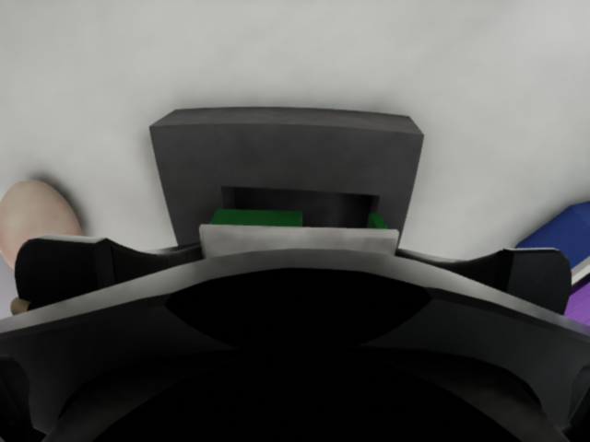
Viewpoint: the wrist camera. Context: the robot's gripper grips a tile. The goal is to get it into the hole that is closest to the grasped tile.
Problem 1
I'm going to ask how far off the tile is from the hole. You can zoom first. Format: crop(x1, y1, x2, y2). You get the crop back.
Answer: crop(170, 110, 470, 410)
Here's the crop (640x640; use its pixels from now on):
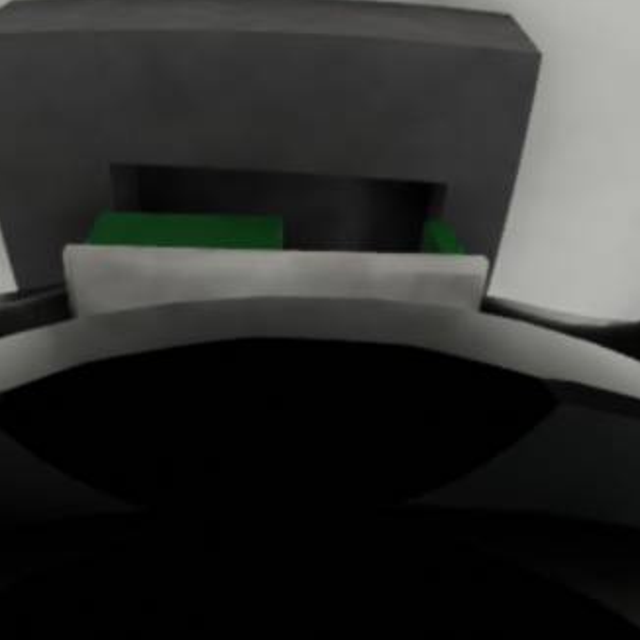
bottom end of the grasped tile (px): [270, 333]
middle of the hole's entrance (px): [273, 279]
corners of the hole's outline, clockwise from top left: [108, 162], [447, 183], [409, 374], [139, 351]
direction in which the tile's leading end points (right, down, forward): [0.00, -0.43, 0.90]
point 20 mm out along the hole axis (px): [260, 355]
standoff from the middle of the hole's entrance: 11 mm
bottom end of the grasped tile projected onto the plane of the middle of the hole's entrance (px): [276, 295]
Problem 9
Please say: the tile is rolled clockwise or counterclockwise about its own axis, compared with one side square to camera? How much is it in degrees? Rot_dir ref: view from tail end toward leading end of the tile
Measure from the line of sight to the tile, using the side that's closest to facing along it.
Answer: 2° clockwise
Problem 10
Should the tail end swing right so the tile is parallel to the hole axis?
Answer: no
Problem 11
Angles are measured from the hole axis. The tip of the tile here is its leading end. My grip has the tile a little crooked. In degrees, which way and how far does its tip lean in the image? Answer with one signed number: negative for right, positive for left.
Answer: 5°
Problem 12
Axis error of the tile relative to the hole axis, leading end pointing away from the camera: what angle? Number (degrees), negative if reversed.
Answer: 11
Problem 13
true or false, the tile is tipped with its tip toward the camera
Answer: false
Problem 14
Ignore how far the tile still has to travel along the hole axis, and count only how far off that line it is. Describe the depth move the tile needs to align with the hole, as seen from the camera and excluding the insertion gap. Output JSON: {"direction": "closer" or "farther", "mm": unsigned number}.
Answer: {"direction": "closer", "mm": 4}
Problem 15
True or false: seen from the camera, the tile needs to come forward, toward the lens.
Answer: True
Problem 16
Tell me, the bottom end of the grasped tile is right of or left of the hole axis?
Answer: right
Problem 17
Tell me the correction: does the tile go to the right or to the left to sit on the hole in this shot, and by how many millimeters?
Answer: To the left, 1 millimeter
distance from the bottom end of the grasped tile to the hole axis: 4 mm
